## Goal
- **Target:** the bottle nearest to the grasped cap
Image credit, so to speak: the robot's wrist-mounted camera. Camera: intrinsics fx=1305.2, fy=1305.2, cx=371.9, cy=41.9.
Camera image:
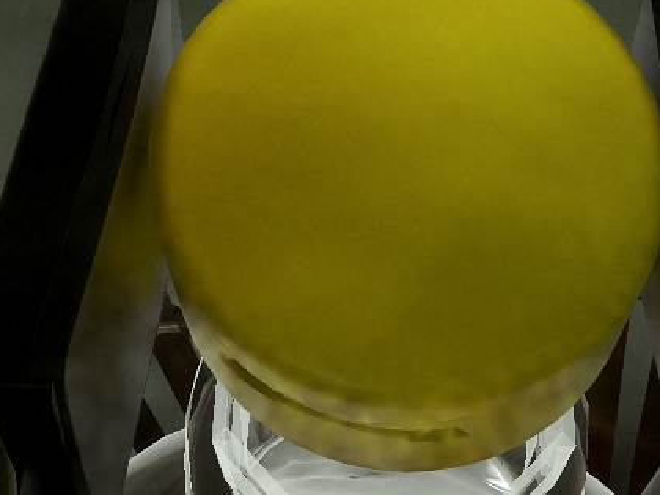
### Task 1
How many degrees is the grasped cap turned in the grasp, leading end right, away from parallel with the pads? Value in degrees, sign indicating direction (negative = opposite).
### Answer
0.9
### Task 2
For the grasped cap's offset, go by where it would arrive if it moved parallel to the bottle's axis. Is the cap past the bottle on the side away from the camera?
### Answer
Yes
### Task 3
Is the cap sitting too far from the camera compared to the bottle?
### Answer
Yes
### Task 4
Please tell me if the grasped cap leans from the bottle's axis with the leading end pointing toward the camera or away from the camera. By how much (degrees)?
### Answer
away, 1.1 degrees
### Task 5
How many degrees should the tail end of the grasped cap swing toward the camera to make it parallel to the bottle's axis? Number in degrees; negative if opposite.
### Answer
-1.1
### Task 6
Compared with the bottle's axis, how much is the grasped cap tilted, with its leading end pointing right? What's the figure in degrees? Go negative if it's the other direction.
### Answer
0.7
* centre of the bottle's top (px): [393, 367]
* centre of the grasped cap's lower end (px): [402, 238]
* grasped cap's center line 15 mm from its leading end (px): [409, 149]
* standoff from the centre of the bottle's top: 7.0 mm
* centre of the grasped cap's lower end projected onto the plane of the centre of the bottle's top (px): [398, 273]
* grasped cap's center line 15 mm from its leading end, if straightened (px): [412, 145]
